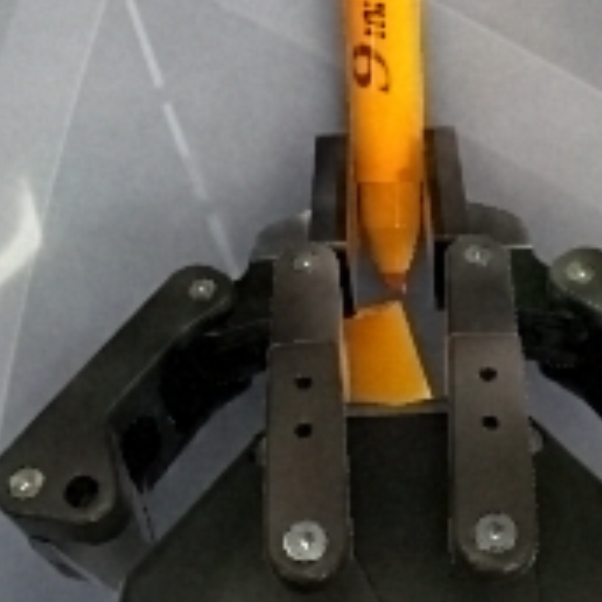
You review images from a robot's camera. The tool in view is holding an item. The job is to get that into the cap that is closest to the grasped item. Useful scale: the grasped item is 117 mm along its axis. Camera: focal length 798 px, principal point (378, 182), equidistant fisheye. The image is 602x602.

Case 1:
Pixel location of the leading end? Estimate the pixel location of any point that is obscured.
(396, 291)

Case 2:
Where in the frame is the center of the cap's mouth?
(367, 311)

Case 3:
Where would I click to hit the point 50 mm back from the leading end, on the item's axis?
(387, 80)

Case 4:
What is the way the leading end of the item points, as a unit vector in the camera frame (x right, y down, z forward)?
[0.04, 1.00, 0.02]

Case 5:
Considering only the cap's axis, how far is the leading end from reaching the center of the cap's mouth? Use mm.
2.4 mm

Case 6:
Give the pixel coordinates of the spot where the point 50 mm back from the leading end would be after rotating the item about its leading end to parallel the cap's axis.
(341, 89)

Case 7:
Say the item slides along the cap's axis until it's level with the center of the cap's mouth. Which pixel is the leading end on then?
(399, 301)

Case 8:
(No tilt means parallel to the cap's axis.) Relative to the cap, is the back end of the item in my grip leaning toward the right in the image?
Yes

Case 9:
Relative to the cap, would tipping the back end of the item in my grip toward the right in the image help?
No

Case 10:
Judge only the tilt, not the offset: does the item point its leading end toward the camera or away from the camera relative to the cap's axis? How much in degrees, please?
away, 5°
